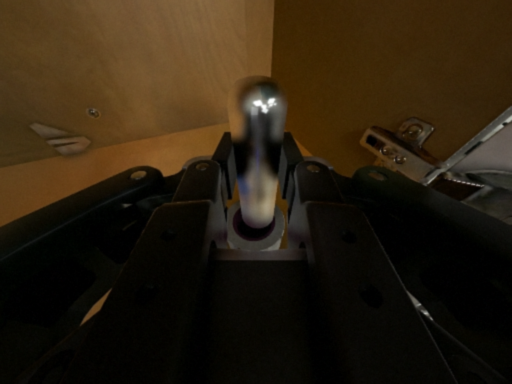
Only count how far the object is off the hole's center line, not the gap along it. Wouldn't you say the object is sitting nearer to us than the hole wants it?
No
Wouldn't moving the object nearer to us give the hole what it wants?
Yes
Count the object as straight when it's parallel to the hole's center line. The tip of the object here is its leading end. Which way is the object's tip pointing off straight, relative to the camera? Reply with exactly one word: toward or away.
toward
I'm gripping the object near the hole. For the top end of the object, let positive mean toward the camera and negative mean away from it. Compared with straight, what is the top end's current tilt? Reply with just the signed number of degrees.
-3.7
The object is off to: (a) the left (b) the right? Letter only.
b
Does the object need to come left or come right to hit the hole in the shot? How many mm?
Left, 3.3 mm
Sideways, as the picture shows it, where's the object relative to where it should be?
Too far right
